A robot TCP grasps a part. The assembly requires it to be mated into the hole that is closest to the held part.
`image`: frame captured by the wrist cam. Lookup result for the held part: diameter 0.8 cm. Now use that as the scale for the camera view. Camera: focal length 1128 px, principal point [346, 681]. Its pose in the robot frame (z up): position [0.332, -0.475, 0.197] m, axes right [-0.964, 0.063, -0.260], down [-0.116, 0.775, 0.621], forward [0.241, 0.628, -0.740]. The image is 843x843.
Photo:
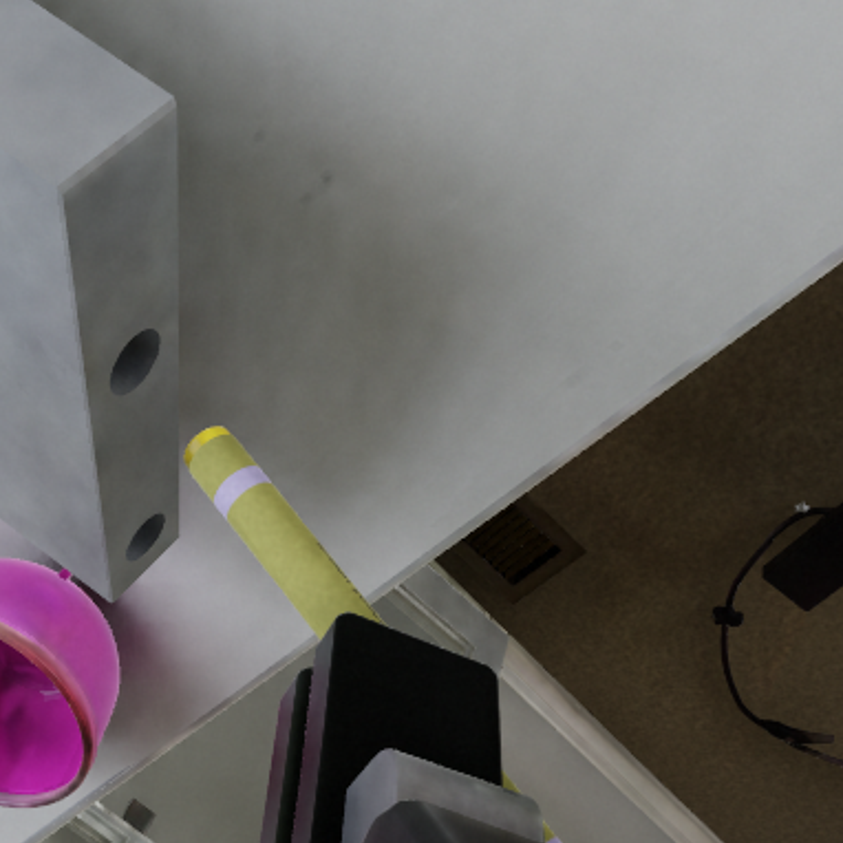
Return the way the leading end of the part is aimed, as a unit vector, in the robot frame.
[0.72, -0.45, -0.52]

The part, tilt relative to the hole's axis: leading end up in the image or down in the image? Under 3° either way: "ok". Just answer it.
up

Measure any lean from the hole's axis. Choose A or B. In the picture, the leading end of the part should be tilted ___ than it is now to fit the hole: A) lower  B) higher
A

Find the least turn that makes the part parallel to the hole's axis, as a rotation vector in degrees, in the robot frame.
[-6, -15, 5]

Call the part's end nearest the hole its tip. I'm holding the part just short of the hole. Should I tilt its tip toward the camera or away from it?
Toward the camera.

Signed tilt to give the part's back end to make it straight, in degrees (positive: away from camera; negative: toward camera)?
+10°

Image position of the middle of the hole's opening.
[135, 362]

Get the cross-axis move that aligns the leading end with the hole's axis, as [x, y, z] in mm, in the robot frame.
[-1.9, -3.6, -0.4]

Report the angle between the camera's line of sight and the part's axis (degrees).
60°

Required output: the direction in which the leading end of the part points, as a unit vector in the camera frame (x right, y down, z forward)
[-0.59, -0.76, 0.28]

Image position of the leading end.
[204, 445]

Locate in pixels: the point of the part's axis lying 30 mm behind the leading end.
[333, 607]

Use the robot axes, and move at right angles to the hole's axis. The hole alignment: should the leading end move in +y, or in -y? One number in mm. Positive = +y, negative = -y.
-4

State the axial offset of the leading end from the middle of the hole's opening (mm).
14 mm

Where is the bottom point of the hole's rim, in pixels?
[113, 394]

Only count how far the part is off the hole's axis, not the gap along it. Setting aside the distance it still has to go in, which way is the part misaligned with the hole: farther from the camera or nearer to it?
Farther

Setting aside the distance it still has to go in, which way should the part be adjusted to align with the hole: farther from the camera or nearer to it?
Nearer

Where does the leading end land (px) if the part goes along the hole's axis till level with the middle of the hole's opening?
[126, 388]
